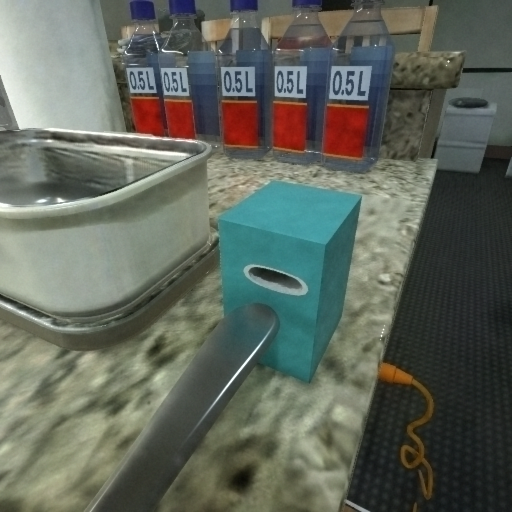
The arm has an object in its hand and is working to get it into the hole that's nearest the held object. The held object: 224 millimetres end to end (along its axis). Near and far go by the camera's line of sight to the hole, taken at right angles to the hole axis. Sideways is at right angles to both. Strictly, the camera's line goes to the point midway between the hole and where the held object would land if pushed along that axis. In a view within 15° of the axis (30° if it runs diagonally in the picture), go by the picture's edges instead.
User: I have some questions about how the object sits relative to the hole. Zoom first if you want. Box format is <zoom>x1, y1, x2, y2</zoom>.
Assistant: <zoom>100, 200, 350, 450</zoom>
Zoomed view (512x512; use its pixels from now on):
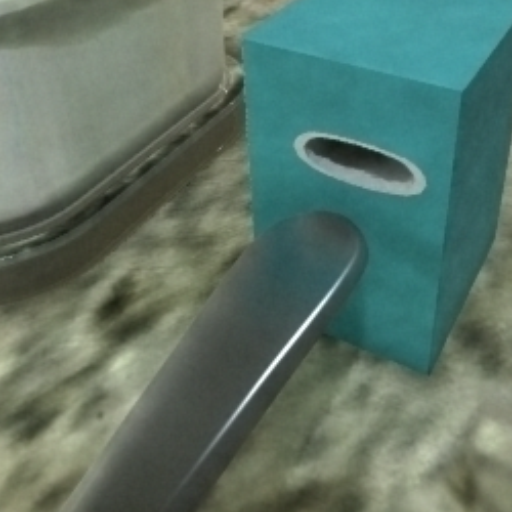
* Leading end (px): (335, 218)
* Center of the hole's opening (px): (357, 164)
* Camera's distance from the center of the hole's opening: 12.5 cm
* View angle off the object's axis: 36 deg

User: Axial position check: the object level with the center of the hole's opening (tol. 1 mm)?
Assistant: No
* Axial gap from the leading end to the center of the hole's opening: 5.8 mm
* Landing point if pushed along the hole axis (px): (349, 200)

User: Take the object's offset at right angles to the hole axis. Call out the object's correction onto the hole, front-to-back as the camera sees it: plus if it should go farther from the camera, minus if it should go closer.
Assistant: -8.2 mm

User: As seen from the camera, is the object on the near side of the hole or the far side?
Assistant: far

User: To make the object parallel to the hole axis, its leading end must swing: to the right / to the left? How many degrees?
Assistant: Right, 2 deg

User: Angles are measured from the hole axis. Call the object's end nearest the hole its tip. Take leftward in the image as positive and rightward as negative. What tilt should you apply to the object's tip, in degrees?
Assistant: -2°

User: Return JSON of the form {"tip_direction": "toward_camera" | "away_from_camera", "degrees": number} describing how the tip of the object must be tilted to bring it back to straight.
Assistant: {"tip_direction": "toward_camera", "degrees": 10}
